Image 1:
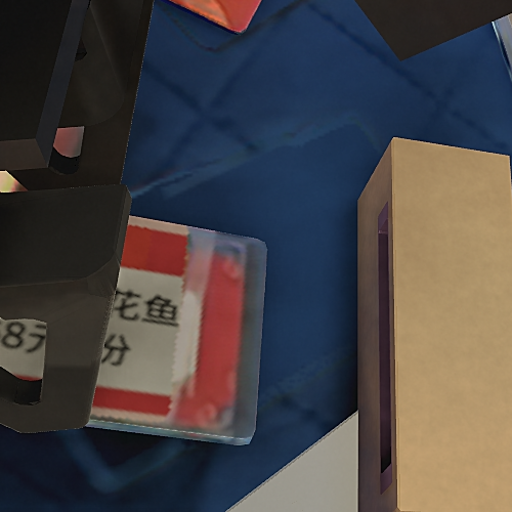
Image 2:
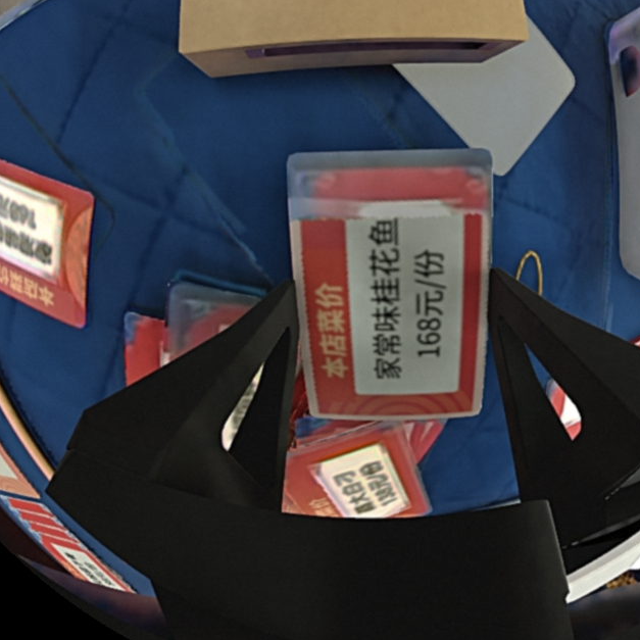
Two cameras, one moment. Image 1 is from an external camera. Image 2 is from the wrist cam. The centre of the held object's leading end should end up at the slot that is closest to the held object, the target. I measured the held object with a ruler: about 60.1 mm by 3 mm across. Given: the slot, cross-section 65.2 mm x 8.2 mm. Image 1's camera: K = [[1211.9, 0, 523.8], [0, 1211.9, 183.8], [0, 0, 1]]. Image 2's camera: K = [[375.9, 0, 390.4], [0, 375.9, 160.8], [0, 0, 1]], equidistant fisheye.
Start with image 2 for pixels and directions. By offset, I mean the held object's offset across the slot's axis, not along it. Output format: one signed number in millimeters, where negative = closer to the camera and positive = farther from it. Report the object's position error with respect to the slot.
3.2

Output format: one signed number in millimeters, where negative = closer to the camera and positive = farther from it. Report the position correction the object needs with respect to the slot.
-3.2

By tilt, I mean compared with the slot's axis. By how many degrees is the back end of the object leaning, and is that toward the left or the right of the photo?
4°, toward the left.

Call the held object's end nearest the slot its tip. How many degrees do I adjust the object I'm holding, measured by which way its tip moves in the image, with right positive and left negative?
-4°
